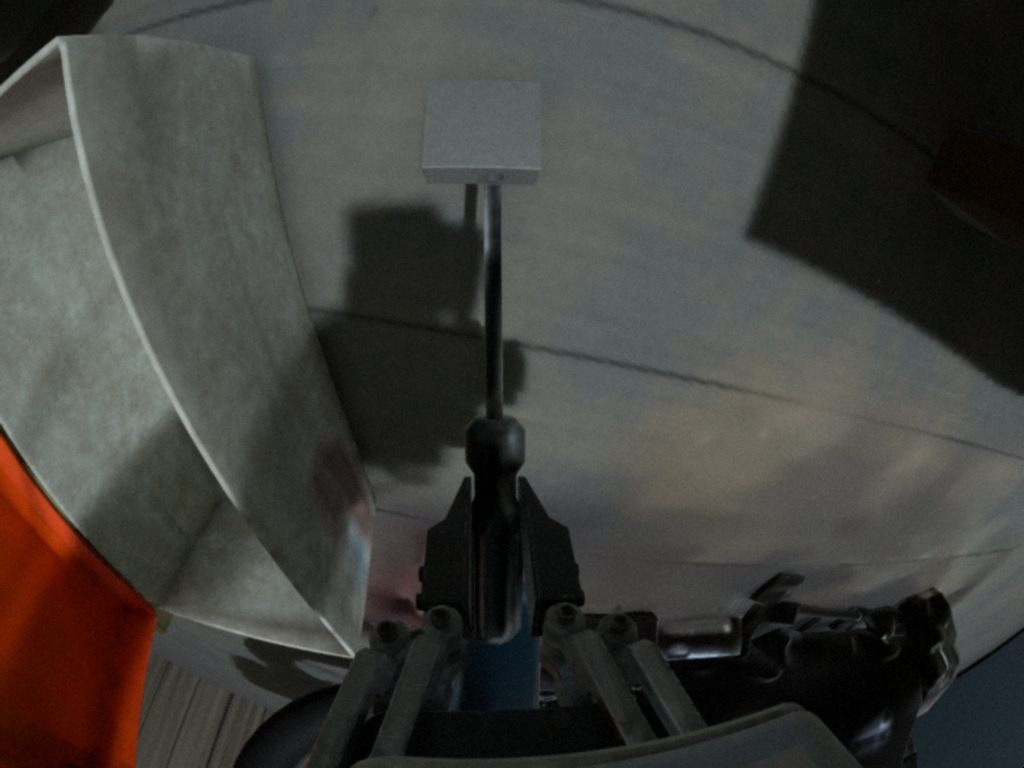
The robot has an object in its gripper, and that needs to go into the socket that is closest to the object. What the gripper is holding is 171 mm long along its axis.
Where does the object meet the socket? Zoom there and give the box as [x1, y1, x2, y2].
[430, 160, 550, 280]
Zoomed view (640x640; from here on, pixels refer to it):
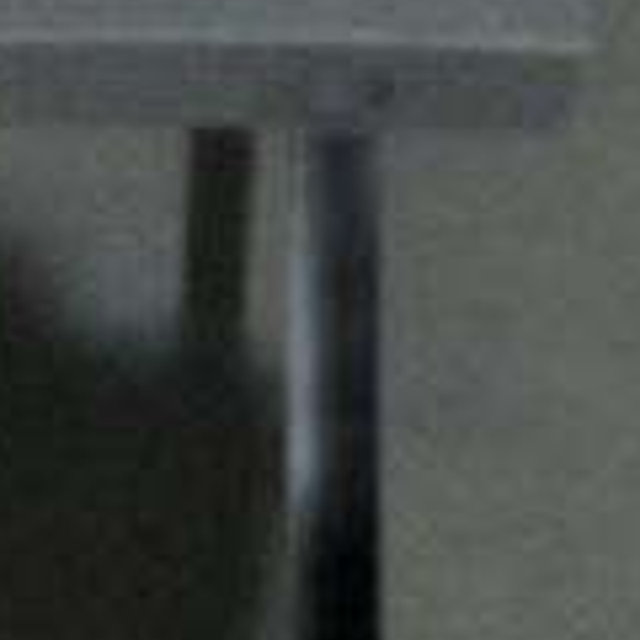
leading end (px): [335, 132]
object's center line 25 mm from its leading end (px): [329, 515]
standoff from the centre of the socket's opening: 2.0 mm
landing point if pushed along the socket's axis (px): [336, 103]

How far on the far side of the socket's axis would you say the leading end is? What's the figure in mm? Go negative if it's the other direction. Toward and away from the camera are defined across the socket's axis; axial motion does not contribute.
+2.1

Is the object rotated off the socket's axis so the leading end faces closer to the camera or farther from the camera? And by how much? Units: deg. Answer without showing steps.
closer, 4 degrees
